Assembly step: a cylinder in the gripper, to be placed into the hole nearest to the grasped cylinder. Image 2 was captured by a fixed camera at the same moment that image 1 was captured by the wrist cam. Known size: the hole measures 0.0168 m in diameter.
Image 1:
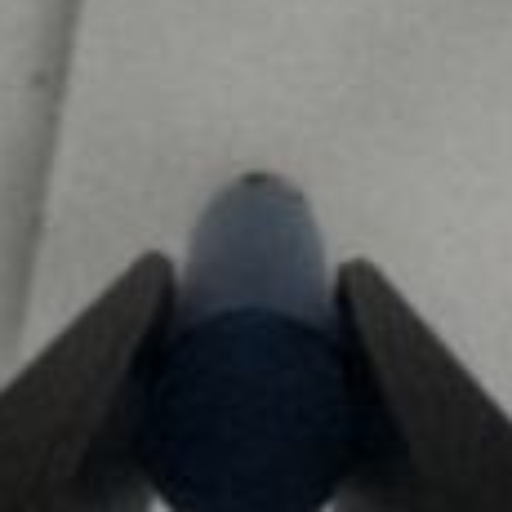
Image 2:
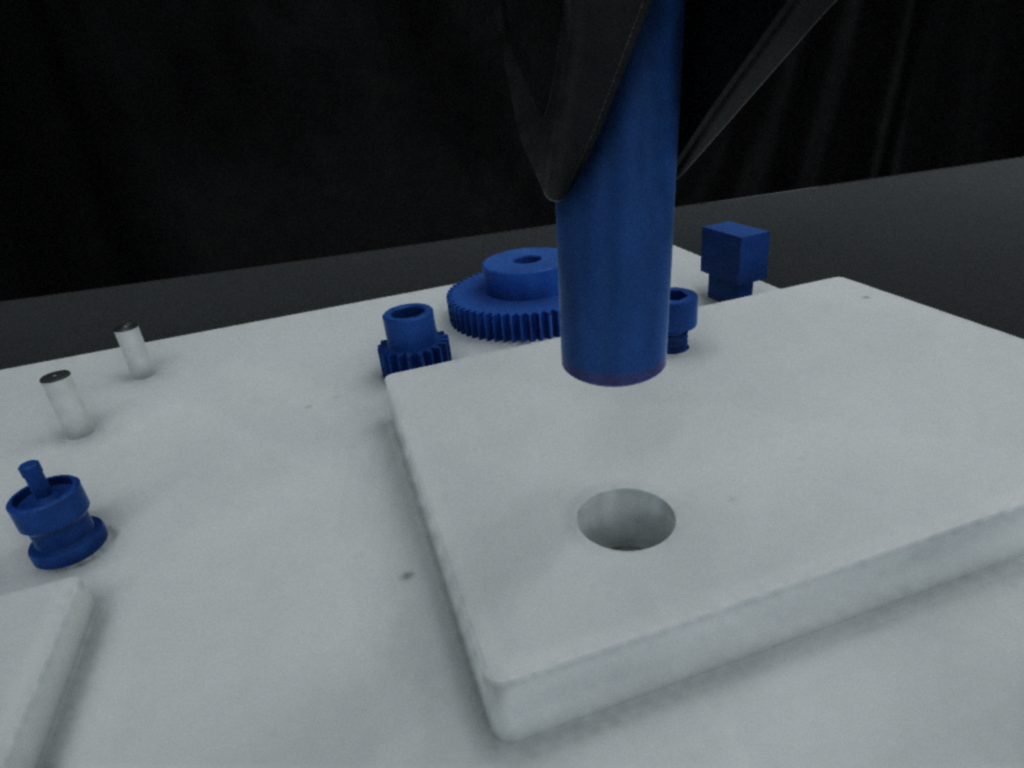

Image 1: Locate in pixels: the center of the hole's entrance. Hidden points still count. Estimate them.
(256, 231)
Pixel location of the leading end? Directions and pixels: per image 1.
(256, 251)
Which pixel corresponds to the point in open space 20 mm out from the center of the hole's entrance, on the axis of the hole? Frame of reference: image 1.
(256, 256)
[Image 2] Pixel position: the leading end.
(613, 362)
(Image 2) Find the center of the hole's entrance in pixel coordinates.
(625, 517)
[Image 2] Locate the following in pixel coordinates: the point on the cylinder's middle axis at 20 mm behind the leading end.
(613, 237)
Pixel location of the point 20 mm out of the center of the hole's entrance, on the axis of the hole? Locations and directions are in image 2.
(623, 417)
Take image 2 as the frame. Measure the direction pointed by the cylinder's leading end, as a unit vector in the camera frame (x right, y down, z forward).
[0.08, 0.86, 0.51]
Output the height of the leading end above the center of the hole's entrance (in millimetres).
29.0
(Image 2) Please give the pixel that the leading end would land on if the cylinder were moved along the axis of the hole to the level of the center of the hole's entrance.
(618, 510)
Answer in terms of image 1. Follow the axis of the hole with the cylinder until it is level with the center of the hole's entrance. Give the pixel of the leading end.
(255, 216)
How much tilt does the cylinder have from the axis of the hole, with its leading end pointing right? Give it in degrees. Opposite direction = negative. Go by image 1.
1
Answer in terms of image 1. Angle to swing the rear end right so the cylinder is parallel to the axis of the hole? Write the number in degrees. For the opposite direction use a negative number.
1
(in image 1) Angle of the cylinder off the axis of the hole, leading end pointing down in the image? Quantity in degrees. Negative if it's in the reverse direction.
-4
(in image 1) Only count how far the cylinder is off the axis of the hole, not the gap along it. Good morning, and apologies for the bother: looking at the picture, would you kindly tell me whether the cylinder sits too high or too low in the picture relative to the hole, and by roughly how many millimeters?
Too high, by 2.1 mm
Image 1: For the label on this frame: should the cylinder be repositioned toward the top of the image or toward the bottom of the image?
Bottom
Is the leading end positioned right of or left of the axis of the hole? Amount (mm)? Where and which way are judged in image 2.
1.3 mm left
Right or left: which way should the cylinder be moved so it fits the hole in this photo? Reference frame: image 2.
right
